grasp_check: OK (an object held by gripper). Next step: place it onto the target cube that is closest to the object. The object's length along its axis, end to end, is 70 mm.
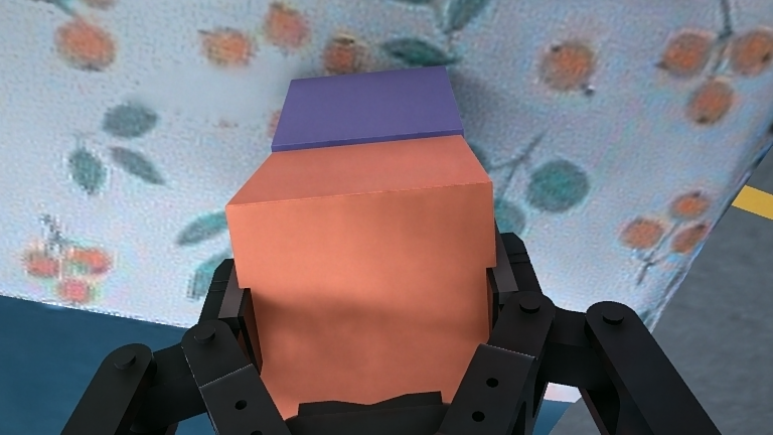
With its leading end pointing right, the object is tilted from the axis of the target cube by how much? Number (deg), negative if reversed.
+1
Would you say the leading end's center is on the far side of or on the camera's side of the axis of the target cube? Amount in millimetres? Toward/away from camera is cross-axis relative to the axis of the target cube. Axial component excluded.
Far side, 0.1 mm
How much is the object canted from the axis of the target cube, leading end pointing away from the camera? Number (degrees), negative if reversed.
+15
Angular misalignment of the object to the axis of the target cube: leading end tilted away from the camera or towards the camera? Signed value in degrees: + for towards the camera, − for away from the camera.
-15
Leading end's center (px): (375, 233)
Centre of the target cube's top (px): (376, 218)
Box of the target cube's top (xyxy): [270, 128, 467, 296]
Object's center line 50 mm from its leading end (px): (372, 286)
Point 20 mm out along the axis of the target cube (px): (376, 248)
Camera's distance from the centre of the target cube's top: 24.7 cm
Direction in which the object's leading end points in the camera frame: [0.00, -0.30, 0.95]
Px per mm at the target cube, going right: 2.5
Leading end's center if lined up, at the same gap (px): (376, 233)
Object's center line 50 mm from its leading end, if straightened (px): (377, 322)
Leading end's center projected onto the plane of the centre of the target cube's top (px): (375, 219)
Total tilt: 15°
